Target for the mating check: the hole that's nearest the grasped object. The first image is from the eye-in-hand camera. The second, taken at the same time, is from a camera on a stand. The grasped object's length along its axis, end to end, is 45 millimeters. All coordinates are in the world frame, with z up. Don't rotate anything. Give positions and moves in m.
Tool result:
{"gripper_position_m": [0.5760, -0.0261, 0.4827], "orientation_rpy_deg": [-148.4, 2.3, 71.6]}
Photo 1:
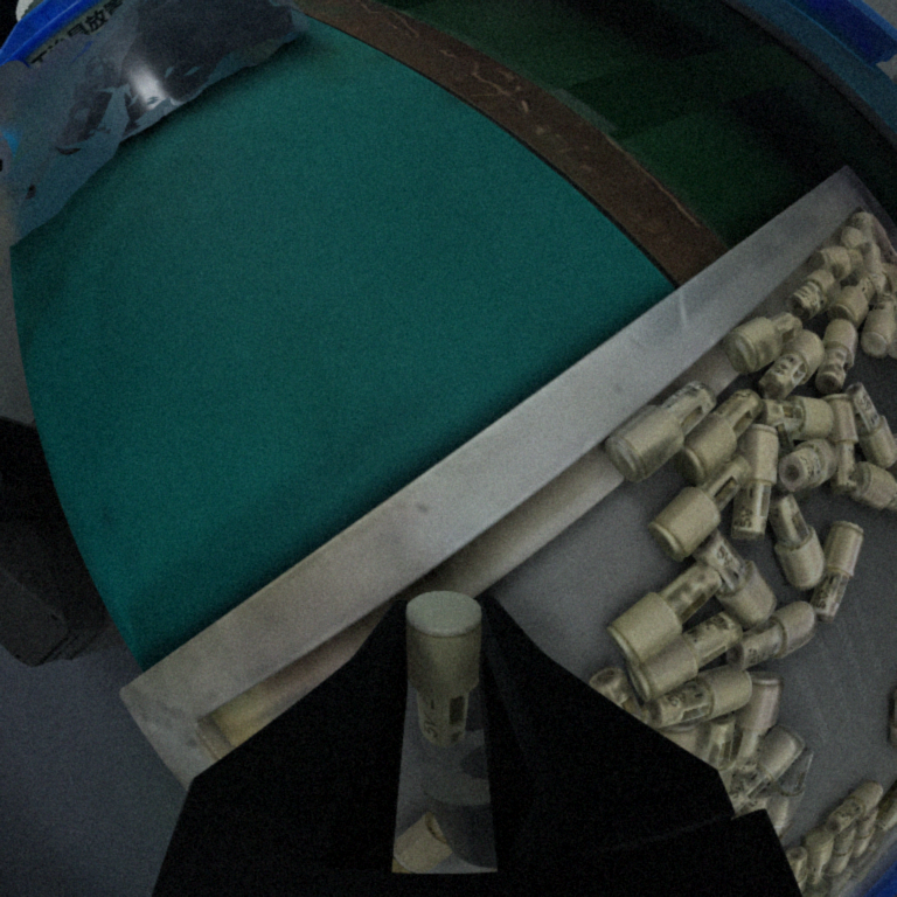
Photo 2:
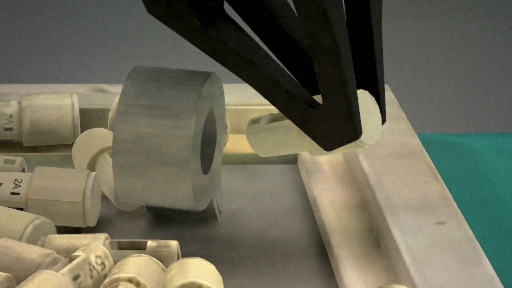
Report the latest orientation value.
[-148.4, 2.3, 71.6]
